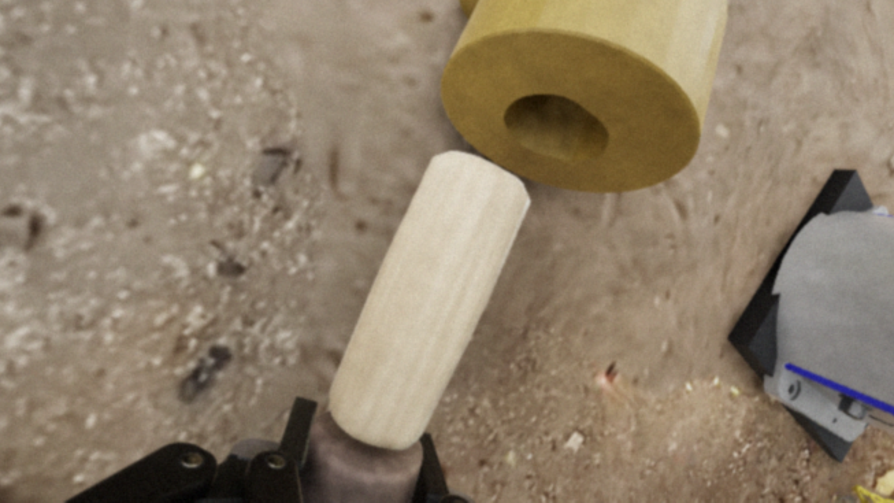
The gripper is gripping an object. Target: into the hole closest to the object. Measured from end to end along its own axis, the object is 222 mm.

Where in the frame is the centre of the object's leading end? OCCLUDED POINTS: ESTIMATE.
(482,167)

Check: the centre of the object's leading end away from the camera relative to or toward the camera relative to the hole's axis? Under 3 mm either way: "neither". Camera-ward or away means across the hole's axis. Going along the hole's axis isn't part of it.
toward

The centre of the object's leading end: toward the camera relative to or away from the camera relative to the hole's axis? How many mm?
toward, 7.2 mm

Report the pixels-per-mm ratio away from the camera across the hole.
1.5

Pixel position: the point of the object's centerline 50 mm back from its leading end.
(428,302)

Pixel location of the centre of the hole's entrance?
(554,130)

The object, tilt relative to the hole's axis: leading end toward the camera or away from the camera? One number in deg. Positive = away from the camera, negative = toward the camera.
-14

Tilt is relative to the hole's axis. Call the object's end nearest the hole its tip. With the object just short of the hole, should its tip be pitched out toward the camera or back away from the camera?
Back away from the camera
